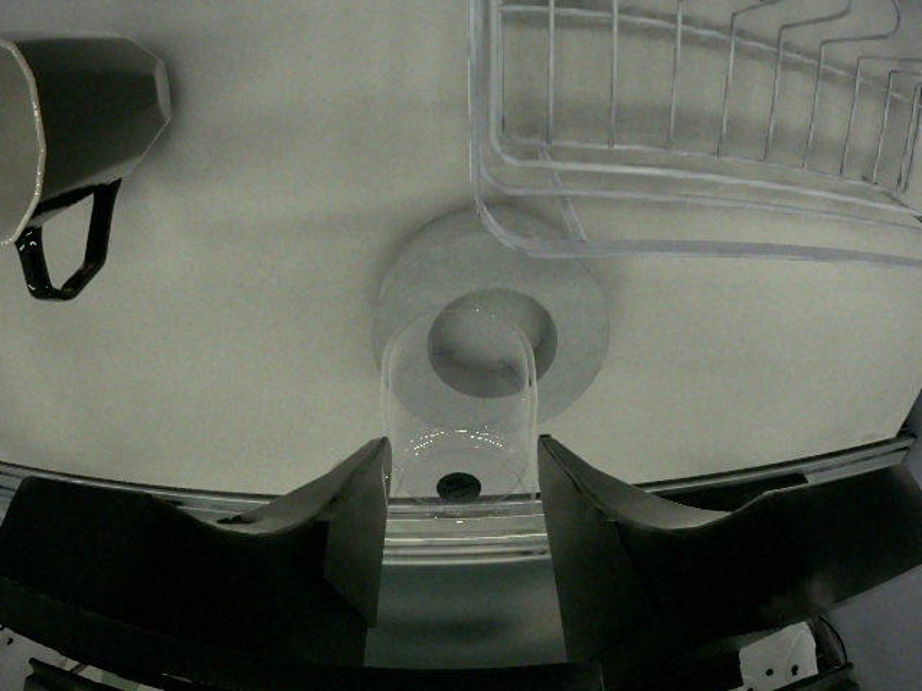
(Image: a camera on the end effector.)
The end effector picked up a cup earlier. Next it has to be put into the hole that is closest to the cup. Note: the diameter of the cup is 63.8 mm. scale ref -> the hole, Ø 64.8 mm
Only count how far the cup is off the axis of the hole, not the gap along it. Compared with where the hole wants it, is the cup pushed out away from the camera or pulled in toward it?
Pulled in
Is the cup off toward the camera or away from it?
toward
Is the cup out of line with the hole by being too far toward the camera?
Yes
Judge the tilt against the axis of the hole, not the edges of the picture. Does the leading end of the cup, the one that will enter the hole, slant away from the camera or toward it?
away
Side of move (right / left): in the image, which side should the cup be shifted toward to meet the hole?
Right
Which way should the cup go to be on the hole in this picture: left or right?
right
